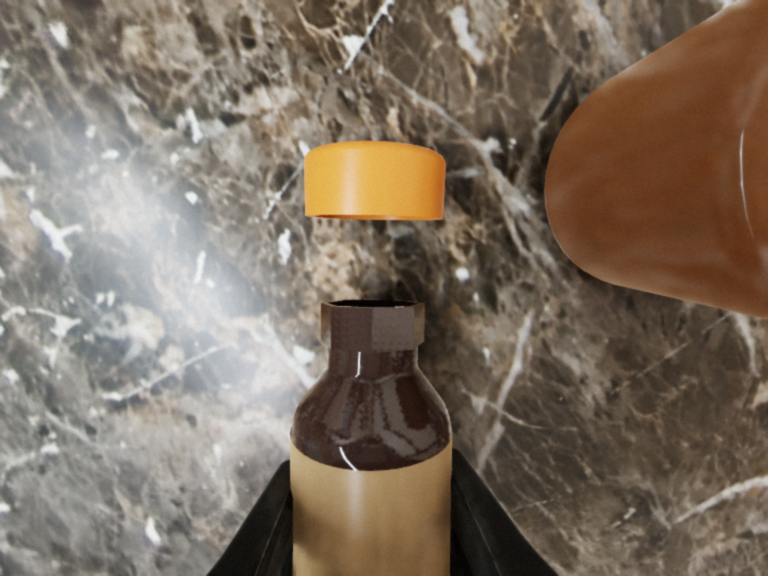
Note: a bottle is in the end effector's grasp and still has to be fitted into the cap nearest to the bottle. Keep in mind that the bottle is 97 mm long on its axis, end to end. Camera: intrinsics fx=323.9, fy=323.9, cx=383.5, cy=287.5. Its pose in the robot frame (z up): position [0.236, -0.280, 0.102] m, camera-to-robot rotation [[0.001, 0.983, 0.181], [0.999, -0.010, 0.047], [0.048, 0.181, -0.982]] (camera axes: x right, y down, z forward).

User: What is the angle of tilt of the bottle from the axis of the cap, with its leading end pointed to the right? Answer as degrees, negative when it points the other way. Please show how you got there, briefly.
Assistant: Leading end at [373, 303]
50 mm back along its center line: [371, 485]
If it were straight, that would be at [370, 468]
The difference has a component of 1.4 px to the right
At about 3.53 px/mm, that's 1.4 / 3.53 = 0.4 mm
Its tail end leans asin(0.4 / 50) = 0° that way
=> 0
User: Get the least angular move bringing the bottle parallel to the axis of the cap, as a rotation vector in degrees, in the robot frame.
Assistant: [0, 8, 0]
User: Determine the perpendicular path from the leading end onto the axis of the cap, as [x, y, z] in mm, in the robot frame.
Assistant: [0.0, 0.0, 3.4]
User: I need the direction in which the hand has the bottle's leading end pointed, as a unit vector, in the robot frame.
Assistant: [-0.99, 0.02, -0.14]
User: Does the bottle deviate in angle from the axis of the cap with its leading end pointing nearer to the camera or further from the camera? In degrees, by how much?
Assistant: 8 degrees further
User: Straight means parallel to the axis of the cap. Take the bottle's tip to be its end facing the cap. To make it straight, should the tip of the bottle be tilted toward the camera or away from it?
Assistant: The tip should be tilted 8° toward the camera.
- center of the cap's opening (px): [374, 217]
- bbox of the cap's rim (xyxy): [315, 214, 434, 220]
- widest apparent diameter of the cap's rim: 119 px
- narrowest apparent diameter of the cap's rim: 4 px
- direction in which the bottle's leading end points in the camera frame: [0.01, -1.00, -0.04]
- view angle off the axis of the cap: 88 degrees
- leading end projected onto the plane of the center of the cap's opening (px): [374, 218]
